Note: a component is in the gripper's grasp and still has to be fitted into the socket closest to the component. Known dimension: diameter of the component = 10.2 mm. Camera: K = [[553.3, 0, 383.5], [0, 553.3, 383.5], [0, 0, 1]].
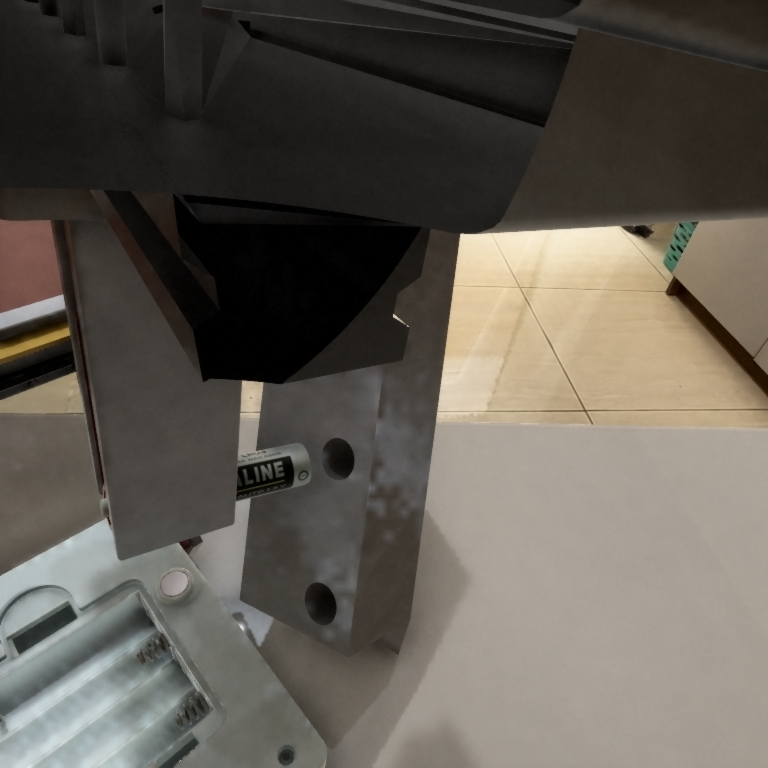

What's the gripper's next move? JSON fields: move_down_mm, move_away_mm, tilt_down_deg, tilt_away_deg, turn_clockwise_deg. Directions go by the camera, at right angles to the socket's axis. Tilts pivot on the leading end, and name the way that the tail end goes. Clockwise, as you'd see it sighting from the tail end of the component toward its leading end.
{"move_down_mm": 0.3, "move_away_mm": -0.6, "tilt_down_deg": -4, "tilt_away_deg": -22, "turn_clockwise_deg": 0}

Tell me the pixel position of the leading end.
(303, 463)

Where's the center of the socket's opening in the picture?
(337, 459)

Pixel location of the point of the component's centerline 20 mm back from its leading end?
(222, 481)

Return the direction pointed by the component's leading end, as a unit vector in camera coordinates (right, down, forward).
[0.82, -0.12, 0.56]

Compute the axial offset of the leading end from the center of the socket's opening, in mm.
12.3

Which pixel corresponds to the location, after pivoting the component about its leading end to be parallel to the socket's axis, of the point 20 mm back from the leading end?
(238, 472)

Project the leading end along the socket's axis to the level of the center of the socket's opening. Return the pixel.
(335, 458)

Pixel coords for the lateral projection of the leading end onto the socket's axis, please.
(305, 463)
